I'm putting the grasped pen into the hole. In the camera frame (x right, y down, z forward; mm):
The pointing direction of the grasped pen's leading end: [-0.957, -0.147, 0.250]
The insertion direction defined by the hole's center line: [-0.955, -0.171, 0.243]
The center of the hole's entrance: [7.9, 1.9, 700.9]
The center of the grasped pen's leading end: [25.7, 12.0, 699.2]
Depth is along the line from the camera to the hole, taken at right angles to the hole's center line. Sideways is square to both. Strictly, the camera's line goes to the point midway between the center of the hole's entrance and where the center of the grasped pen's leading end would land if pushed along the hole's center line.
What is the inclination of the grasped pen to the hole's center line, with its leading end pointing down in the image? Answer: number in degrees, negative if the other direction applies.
+1
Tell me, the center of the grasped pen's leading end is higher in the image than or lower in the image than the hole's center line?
Lower
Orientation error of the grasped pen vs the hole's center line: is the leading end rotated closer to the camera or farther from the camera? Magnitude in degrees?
0 degrees
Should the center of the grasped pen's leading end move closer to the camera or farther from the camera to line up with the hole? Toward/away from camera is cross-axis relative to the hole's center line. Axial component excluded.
Closer
